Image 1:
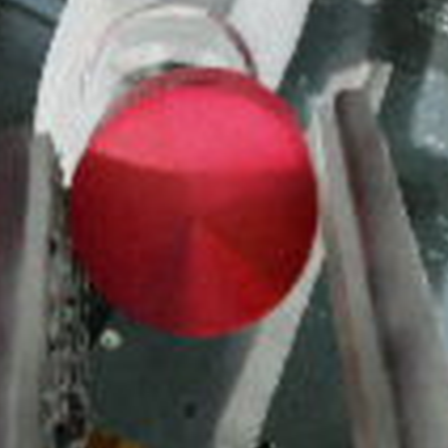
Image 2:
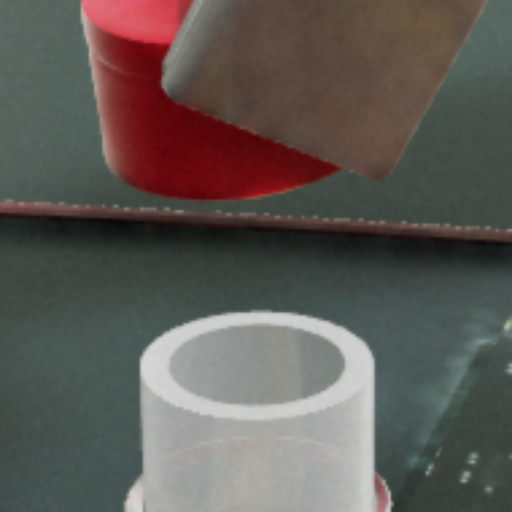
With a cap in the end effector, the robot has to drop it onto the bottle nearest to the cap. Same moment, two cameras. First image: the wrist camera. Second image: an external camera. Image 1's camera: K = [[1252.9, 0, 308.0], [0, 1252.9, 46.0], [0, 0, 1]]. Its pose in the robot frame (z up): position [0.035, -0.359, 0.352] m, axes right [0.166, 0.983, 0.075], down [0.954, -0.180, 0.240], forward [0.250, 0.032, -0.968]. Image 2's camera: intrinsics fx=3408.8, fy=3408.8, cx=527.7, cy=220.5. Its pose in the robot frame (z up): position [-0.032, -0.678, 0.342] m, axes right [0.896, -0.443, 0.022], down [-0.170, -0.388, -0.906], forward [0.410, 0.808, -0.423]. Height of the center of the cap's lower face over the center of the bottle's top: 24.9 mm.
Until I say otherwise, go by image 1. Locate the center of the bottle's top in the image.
(167, 122)

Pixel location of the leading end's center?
(198, 181)

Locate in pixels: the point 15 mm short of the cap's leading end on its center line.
(195, 209)

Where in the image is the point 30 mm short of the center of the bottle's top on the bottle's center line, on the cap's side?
(159, 193)

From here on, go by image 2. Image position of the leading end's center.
(248, 133)

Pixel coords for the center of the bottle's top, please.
(257, 364)

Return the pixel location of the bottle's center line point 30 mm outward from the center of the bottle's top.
(253, 106)

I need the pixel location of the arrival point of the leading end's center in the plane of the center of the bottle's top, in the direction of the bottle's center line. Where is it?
(251, 343)

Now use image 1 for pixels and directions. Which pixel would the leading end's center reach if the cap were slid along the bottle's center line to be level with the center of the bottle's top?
(200, 124)

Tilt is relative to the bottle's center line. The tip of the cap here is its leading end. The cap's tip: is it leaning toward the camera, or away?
away

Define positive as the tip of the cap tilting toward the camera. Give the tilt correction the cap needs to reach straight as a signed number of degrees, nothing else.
8

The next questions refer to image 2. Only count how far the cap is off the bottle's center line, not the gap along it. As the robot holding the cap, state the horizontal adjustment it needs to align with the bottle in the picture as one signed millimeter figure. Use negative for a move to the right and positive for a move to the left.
-1 mm

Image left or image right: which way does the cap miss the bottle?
Image left
